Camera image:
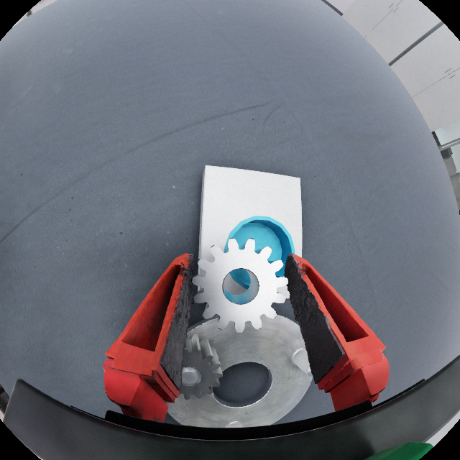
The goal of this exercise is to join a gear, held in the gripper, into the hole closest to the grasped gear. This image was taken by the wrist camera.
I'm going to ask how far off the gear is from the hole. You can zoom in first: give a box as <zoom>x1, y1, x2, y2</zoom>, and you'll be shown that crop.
<zoom>140, 190, 330, 380</zoom>
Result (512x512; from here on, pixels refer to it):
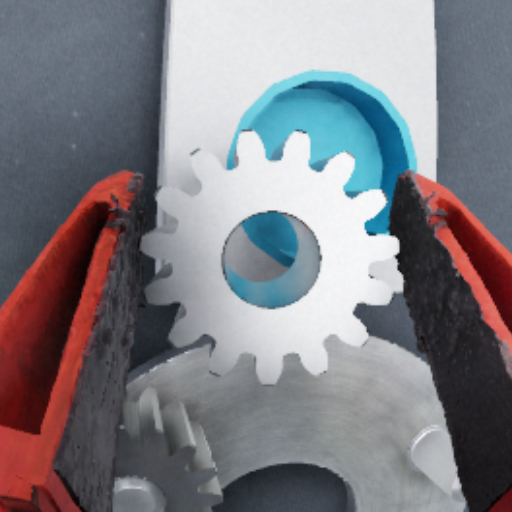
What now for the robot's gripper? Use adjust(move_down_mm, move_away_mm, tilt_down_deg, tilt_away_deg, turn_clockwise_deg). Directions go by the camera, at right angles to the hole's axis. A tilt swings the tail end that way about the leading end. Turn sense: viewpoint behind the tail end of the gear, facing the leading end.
adjust(-19.4, 17.4, 1, 11, 0)
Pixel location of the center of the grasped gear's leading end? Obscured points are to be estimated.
[260, 245]
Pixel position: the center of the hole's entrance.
[328, 171]
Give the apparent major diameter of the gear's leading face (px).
206 px
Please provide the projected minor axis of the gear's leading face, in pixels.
201 px
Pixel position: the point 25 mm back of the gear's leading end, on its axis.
[271, 260]
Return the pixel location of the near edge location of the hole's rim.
[239, 148]
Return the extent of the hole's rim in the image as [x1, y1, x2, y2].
[238, 80, 409, 262]
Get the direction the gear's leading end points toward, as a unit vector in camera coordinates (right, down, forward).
[-0.04, 0.15, 0.99]
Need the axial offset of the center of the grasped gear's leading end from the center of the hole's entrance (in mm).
18.1 mm
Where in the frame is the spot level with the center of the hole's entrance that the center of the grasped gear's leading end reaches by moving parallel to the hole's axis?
[241, 234]
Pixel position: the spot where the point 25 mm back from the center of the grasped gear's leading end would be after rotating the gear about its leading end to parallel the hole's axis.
[299, 267]
